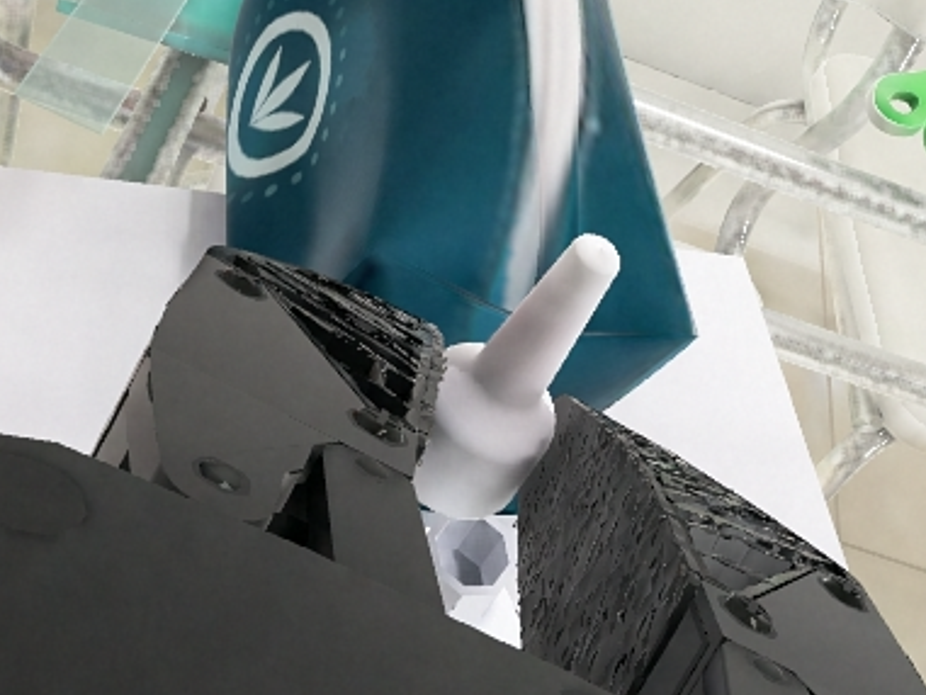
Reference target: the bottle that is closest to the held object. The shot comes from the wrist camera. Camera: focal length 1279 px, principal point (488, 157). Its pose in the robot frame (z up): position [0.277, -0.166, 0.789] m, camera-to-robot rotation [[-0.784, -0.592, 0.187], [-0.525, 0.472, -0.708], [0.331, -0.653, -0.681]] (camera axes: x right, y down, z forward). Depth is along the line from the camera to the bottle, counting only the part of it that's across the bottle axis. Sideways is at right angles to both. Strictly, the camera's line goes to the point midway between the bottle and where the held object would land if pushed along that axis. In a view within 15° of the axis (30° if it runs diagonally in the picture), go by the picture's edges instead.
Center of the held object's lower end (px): (448, 461)
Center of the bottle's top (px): (472, 550)
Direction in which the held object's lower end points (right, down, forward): [-0.44, 0.71, 0.54]
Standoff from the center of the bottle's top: 23.6 mm
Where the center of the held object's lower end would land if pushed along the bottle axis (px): (398, 539)
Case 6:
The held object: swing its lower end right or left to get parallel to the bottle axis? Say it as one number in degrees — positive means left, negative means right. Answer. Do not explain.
-2
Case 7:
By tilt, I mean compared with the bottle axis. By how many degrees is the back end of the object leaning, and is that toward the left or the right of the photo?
2°, toward the right.
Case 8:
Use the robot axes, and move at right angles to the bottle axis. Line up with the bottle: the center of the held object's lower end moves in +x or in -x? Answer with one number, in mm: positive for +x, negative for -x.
-9.5
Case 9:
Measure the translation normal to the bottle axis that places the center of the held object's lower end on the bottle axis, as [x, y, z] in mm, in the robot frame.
[-9.5, -6.6, 0.0]
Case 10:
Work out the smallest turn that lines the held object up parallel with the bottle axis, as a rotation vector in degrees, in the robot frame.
[-11, 1, 0]
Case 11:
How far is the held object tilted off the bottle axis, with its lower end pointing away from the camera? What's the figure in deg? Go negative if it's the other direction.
-10
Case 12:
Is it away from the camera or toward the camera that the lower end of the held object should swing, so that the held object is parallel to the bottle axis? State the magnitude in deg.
Away, 10°
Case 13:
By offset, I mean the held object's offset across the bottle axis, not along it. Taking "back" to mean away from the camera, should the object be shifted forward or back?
back
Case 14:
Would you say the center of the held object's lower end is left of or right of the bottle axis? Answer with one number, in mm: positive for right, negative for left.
-9.9
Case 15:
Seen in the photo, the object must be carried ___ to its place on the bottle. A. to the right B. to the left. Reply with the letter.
A
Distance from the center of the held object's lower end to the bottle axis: 11.5 mm
